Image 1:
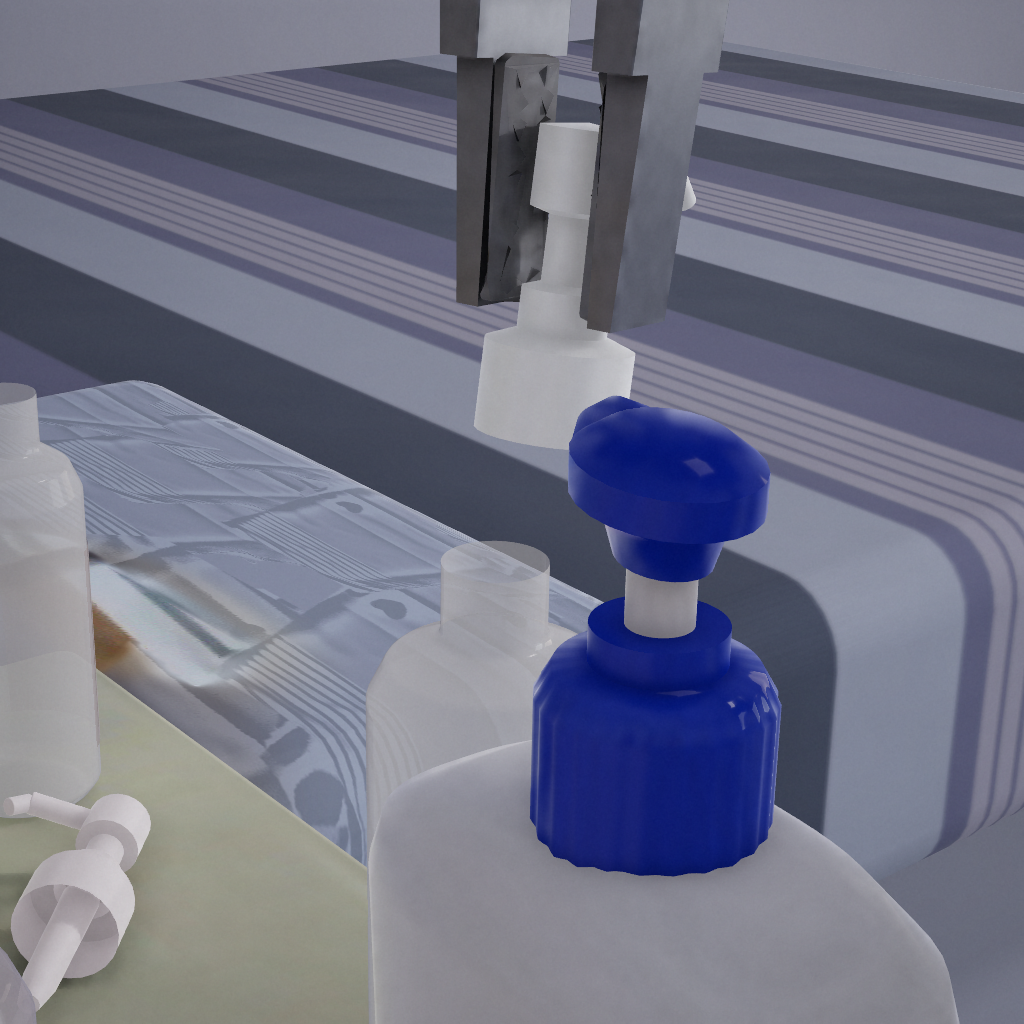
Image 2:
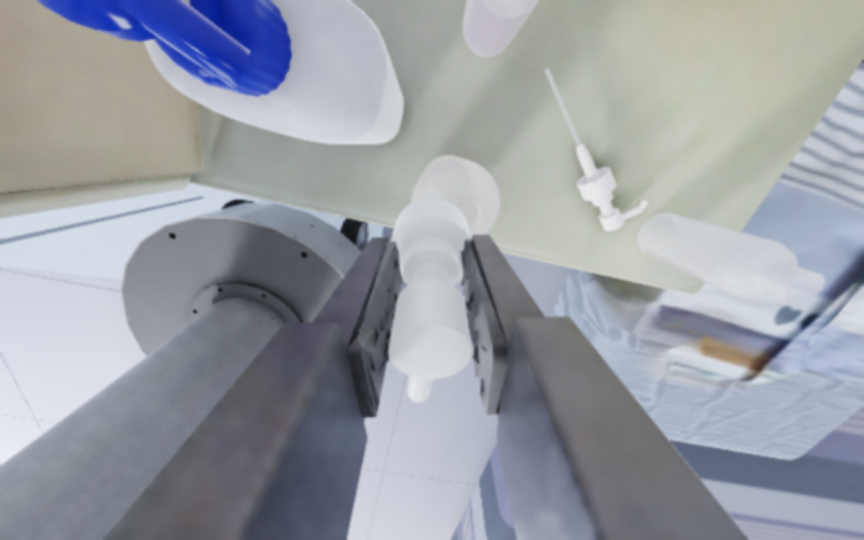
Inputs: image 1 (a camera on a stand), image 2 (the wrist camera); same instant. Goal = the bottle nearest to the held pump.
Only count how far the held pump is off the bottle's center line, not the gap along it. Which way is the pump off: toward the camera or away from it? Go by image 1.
Toward the camera, 7.6 mm.

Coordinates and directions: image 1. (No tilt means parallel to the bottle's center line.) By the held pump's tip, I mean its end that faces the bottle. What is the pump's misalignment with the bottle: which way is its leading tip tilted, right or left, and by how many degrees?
Left, 8 degrees

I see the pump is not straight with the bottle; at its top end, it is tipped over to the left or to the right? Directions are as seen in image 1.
It is tipped to the right.

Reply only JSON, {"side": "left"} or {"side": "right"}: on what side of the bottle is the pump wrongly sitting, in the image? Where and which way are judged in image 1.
{"side": "right"}

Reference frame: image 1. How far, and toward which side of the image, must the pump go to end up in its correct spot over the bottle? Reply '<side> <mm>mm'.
left 8.5mm

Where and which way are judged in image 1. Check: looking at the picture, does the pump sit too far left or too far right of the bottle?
Too far right

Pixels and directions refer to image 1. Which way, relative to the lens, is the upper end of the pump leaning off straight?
Away from the lens

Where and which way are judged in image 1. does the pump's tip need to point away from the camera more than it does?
yes

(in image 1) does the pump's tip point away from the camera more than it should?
no
